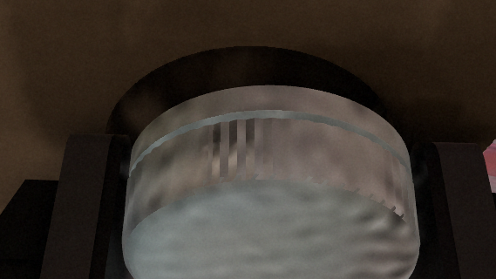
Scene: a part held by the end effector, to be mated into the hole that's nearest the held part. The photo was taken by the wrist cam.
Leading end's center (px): (267, 173)
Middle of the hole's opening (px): (248, 156)
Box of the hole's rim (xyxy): [104, 46, 396, 240]
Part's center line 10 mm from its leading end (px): (268, 242)
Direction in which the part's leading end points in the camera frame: [0.04, -0.79, 0.62]
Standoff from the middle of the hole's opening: 3.5 mm
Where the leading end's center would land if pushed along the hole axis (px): (267, 153)
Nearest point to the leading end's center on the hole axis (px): (248, 176)
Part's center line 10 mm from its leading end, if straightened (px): (269, 237)
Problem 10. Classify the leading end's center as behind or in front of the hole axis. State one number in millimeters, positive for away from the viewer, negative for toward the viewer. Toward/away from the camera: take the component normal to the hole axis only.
-0.6
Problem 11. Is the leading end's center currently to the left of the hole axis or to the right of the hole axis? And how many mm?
Right, 2.4 mm
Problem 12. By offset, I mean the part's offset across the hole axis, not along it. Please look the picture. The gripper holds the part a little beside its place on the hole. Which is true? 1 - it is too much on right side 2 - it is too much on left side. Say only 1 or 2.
1
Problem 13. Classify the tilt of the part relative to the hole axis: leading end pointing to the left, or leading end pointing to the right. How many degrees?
Right, 1°
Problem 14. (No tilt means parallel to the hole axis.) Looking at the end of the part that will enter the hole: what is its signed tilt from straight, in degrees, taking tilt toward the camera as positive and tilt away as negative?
6°
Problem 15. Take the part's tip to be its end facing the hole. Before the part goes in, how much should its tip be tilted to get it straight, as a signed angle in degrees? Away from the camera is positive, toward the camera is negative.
+6°
